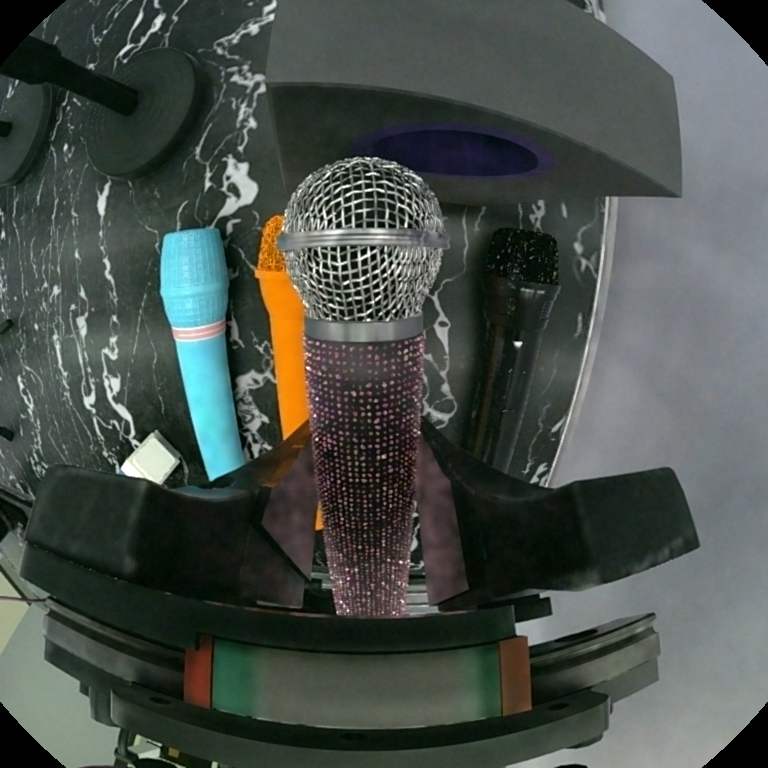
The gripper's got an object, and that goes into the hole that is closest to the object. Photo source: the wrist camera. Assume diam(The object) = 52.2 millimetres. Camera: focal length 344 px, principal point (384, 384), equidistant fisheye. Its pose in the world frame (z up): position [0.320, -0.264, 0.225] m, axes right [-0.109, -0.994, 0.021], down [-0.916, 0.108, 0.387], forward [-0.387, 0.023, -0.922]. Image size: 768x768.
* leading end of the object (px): (363, 160)
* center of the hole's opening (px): (453, 157)
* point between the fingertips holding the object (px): (366, 410)
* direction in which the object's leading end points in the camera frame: [0.01, -0.93, -0.37]
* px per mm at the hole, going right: 3.1
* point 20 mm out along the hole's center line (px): (451, 216)
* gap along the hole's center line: 4 mm
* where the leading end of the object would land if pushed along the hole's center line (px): (363, 148)

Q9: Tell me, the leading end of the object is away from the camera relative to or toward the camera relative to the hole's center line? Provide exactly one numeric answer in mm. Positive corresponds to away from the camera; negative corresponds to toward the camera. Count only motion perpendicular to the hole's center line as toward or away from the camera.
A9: -6

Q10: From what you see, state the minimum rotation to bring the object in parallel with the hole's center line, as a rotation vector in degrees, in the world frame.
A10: [0, -1, -1]

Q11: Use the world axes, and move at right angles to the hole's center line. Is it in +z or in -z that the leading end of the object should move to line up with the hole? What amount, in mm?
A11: 4 mm -z

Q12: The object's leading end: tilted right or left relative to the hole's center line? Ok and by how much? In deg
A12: 1.4 degrees left

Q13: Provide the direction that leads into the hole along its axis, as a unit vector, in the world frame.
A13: [0.99, -0.14, 0.00]
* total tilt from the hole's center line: 1.5 degrees
